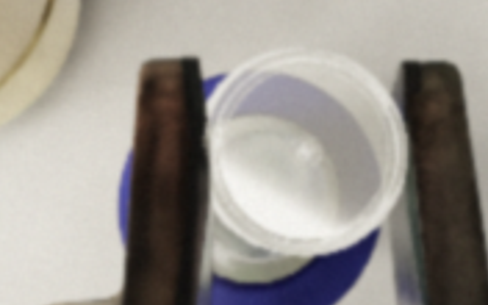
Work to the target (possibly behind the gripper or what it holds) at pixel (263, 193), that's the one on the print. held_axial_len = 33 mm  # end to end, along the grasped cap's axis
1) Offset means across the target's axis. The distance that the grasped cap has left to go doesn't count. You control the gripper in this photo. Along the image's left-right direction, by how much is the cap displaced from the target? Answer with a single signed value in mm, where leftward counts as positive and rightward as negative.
-4.3 mm

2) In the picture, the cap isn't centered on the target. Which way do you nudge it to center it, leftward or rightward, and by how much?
Leftward, 4.3 mm

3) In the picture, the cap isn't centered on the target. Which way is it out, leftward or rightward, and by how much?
Rightward, 4.3 mm

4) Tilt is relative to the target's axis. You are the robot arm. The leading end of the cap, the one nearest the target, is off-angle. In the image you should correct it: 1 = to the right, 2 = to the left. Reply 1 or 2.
2

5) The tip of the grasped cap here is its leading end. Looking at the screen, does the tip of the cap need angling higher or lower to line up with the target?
Lower

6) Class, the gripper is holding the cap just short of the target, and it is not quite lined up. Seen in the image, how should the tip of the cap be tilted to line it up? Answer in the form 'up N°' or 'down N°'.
down 4°

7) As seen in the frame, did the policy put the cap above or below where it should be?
Above

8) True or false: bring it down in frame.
True

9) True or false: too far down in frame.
False
